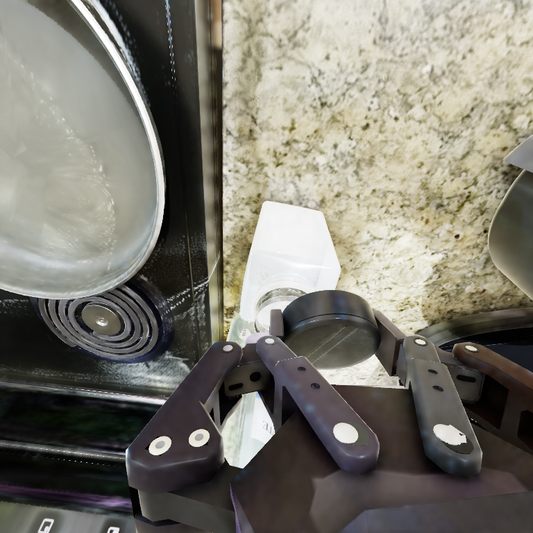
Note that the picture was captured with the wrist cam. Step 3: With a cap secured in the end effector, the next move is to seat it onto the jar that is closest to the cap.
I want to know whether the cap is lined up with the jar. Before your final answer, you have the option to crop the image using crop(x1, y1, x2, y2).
crop(170, 190, 400, 420)
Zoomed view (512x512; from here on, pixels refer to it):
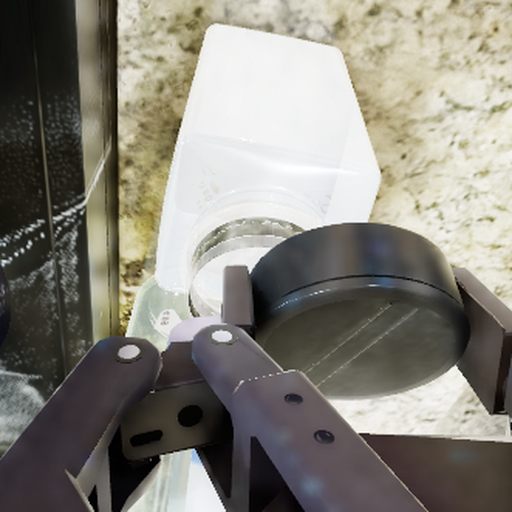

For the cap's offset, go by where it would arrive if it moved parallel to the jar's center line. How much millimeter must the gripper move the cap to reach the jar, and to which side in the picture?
25.6 mm to the left

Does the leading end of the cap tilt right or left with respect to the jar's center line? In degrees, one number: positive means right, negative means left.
-1

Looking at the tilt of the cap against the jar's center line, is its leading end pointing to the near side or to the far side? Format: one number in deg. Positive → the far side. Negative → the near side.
-12

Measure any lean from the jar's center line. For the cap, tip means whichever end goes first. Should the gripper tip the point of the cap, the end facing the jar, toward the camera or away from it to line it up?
Away from it

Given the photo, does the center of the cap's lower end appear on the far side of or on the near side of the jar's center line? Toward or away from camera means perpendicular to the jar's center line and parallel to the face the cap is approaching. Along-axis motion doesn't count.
near side

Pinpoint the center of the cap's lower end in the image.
(346, 287)

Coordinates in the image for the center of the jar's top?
(259, 303)

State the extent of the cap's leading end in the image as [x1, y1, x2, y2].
[246, 221, 450, 340]

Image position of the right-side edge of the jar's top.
(337, 300)

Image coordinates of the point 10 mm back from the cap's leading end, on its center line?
(351, 319)

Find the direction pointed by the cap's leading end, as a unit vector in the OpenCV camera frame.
[0.02, -0.69, 0.73]

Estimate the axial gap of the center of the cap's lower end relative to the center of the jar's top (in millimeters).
16.6

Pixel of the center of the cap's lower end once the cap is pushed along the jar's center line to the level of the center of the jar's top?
(339, 249)
